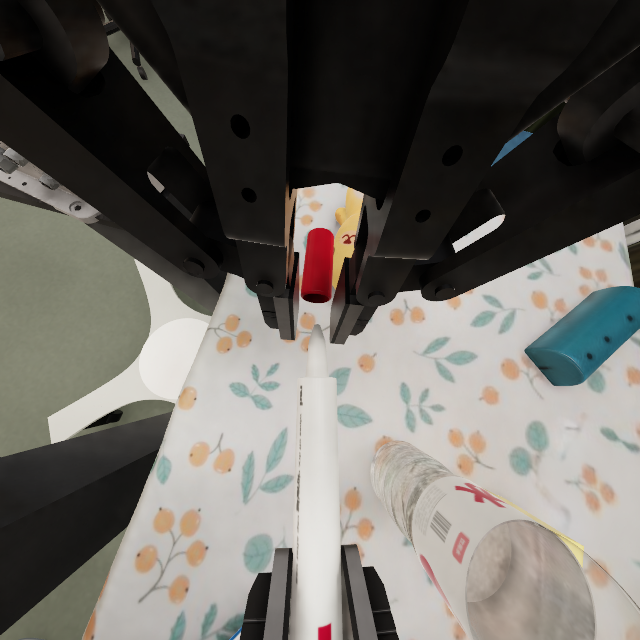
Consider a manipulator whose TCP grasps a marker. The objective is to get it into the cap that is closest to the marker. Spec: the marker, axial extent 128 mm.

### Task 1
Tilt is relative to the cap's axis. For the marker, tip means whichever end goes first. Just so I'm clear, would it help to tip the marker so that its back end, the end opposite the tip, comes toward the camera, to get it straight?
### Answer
No

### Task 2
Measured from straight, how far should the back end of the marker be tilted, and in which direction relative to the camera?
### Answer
5°, away from the camera

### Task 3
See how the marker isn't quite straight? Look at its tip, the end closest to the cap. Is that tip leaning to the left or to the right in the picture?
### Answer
Left

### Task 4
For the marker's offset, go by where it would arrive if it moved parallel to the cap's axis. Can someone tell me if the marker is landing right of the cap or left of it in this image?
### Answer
It's landing right of it.
